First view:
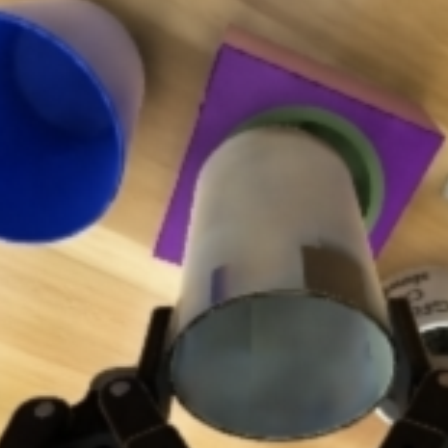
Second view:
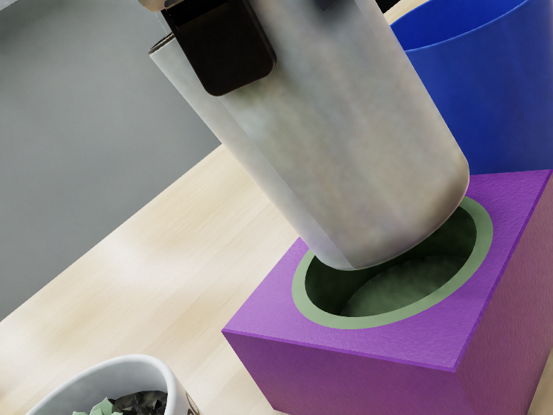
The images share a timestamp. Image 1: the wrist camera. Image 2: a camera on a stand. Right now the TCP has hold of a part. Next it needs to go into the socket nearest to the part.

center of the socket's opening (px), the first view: (294, 197)
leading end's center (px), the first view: (273, 195)
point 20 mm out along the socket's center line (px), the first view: (296, 217)
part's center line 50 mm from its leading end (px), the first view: (277, 272)
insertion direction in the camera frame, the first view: [0.00, -0.59, 0.81]
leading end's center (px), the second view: (392, 212)
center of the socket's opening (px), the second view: (386, 252)
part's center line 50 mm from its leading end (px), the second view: (318, 106)
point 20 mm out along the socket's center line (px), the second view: (365, 210)
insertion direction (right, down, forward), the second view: [0.44, 0.80, 0.41]
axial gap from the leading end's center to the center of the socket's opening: 10.6 mm
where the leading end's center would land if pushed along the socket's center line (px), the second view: (402, 234)
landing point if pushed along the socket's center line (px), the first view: (273, 185)
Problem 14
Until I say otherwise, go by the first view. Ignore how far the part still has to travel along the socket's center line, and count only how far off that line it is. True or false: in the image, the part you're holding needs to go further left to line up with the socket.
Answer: False
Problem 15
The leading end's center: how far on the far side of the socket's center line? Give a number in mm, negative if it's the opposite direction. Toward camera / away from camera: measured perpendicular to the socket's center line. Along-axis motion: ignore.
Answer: -6.6
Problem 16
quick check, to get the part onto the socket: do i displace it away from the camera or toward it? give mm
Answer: away from the camera, 6.6 mm
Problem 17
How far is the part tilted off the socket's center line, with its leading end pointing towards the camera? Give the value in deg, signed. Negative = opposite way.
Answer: 9.7
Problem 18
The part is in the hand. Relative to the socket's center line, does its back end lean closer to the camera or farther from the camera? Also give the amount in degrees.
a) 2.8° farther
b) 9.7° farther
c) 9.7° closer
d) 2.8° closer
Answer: b
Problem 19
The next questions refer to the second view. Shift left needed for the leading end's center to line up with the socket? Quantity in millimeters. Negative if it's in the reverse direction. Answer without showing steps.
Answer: 8.4
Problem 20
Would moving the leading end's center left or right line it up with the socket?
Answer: left
